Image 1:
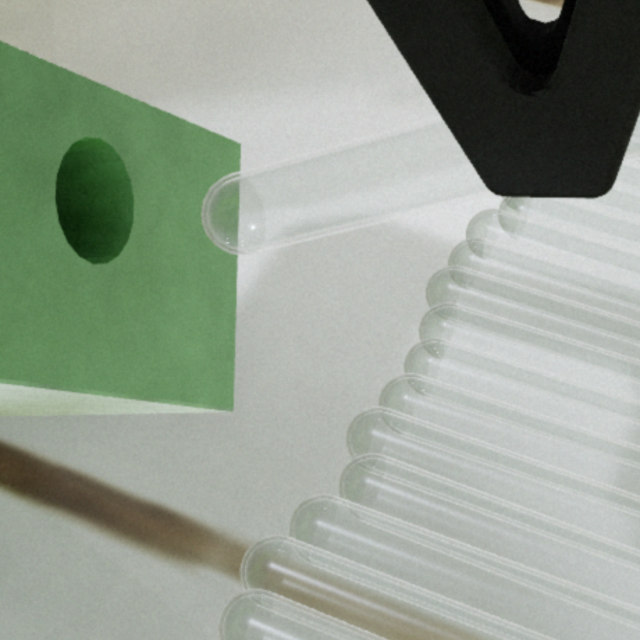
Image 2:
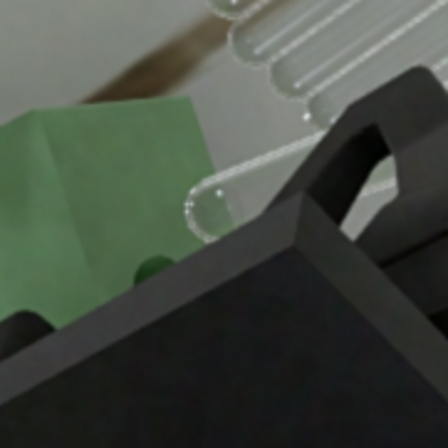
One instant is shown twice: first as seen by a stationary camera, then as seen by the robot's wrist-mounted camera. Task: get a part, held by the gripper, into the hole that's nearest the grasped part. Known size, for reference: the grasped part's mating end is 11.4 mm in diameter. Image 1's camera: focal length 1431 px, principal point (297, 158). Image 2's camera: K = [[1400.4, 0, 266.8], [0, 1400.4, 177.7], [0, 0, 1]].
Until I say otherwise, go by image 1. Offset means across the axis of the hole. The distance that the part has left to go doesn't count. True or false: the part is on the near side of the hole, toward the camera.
False
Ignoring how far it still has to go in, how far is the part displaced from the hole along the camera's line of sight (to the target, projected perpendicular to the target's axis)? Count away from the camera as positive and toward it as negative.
+11.1 mm
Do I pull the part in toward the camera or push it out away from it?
Pull it in toward the camera, 11.1 mm.
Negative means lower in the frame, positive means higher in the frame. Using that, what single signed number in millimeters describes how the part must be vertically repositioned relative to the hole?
+4.6 mm
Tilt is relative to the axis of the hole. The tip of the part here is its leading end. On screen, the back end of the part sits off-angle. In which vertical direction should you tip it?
Down
